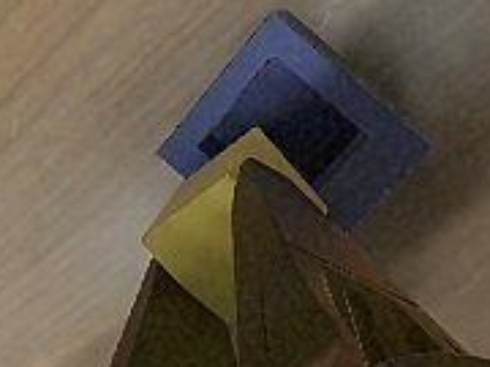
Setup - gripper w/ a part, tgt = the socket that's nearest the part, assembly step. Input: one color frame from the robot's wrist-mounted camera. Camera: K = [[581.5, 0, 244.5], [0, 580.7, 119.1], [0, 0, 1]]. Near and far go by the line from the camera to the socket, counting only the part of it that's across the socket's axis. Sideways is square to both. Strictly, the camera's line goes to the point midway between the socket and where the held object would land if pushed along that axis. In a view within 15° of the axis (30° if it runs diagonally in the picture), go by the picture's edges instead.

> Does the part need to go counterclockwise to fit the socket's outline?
Yes

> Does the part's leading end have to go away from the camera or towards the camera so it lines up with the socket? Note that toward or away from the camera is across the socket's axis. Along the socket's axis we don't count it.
towards

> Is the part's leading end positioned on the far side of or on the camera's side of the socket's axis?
far side

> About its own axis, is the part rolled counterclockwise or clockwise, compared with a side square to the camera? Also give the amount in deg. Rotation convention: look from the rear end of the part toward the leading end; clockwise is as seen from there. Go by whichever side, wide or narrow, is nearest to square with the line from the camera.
27° clockwise

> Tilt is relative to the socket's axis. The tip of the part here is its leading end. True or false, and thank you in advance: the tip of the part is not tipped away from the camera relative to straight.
True
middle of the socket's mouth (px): (280, 141)
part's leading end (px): (252, 195)
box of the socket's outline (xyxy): [195, 53, 369, 224]
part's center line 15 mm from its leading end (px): (236, 230)

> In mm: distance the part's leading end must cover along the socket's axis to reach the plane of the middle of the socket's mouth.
Hard to tell from nearly end-on: probably 0 to 9 mm. A side view would settle it.
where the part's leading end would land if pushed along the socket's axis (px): (254, 191)
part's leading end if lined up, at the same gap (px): (278, 144)
